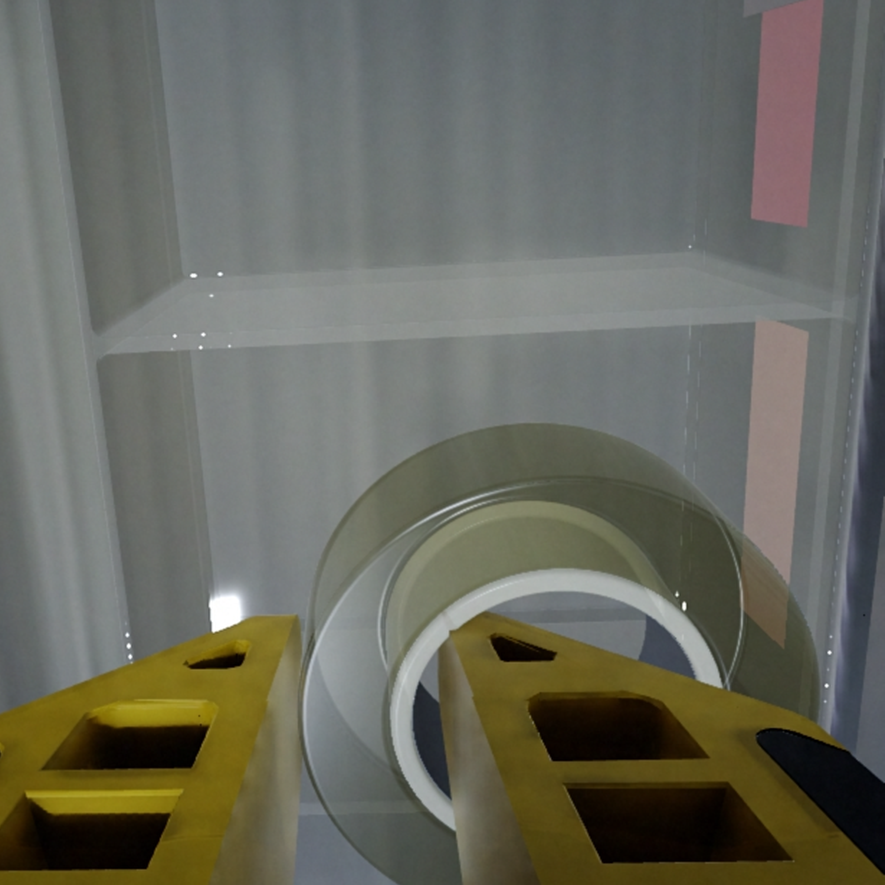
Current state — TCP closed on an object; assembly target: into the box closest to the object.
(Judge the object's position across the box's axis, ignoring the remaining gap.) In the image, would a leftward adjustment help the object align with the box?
Yes
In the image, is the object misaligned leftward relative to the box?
No
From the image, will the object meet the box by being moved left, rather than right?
Yes
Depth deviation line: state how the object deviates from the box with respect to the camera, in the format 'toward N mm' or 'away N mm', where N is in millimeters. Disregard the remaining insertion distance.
away 2.8 mm
